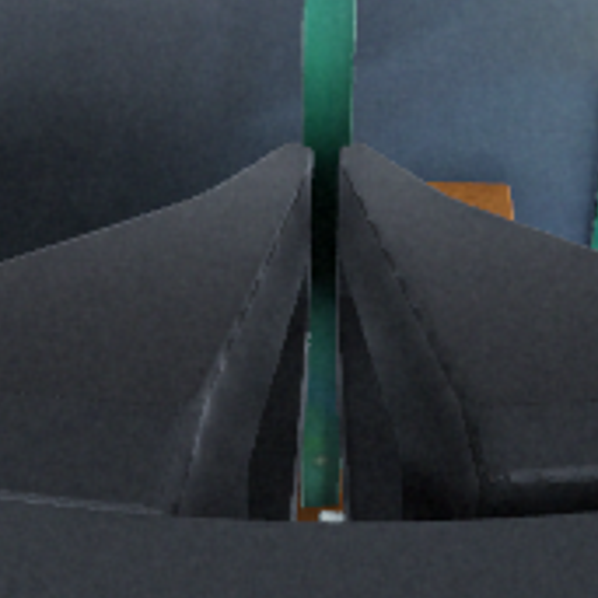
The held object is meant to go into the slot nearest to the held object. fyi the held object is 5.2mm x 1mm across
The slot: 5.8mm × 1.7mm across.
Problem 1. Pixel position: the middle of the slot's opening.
(342, 517)

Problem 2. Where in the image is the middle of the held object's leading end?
(320, 503)

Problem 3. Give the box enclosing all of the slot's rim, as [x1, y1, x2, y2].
[320, 511, 364, 523]

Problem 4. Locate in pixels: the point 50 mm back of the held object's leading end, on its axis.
(325, 200)

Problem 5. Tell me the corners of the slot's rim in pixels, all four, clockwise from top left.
(321, 511), (364, 514), (364, 523), (320, 520)

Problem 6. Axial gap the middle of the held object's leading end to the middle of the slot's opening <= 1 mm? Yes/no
Yes

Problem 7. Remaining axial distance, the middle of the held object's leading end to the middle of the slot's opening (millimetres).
0.6 mm

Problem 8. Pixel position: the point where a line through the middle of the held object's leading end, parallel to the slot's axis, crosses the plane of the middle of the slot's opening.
(320, 506)

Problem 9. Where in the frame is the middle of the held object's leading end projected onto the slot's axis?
(342, 515)

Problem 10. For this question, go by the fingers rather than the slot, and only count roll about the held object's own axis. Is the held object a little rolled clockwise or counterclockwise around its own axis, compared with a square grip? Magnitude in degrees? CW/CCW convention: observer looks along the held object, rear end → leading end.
Hard to tell from this view: somewhere between 3° clockwise and 27° counterclockwise. I'd look again from closer, or from another side.

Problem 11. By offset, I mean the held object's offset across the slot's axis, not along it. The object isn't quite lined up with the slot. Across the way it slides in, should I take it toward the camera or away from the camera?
toward

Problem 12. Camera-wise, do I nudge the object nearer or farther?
nearer

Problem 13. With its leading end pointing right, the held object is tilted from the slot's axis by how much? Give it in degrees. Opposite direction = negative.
0

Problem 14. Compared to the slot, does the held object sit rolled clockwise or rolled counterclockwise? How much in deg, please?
Can't tell exactly from this view: probably between 4° clockwise and 26° counterclockwise. A closer look or another angle would help.
